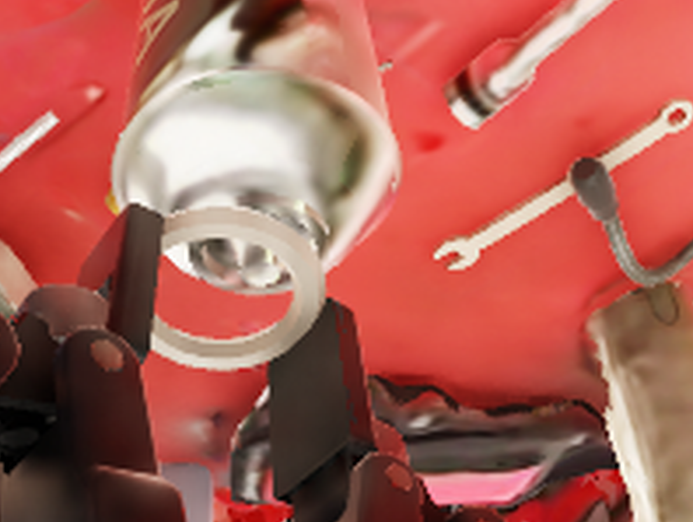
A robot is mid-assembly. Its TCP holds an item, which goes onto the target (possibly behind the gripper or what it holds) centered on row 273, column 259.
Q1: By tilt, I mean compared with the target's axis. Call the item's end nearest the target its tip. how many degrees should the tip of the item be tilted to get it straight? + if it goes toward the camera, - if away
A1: +11°
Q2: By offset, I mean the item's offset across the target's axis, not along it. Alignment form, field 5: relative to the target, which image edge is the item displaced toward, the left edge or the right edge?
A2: Left edge
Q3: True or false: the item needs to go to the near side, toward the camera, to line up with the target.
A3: False
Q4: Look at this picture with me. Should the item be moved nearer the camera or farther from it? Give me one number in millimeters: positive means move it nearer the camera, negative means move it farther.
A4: -4.4 mm
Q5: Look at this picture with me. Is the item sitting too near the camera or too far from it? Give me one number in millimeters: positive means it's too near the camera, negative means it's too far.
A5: +4.4 mm
